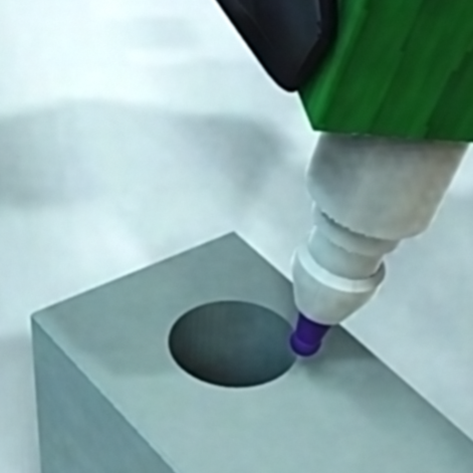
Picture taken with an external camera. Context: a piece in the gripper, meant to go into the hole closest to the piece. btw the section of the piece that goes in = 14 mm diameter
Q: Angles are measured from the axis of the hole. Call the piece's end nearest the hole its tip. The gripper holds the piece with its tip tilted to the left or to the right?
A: The tip is tilted to the left.
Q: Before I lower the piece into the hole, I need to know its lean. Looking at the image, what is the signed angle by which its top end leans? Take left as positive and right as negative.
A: -12.1°
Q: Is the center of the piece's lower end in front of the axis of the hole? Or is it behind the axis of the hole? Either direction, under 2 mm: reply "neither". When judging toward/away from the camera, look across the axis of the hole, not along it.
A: in front
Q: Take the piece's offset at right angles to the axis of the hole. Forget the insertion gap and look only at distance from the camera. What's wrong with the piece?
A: Too close to the camera.
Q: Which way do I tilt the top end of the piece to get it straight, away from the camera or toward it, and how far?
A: Away from the camera, 1.9 degrees
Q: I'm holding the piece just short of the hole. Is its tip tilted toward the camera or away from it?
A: Away from the camera.
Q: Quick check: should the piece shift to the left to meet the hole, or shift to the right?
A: It should shift to the left.
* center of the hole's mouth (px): (233,342)
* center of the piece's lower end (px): (301,351)
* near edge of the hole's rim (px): (228,387)
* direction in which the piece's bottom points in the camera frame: [-0.23, 0.61, 0.76]
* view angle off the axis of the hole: 48.7°
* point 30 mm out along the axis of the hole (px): (250,123)
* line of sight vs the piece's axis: 48.2°
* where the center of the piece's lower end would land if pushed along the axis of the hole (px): (298,371)
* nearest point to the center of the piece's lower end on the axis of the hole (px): (235,323)
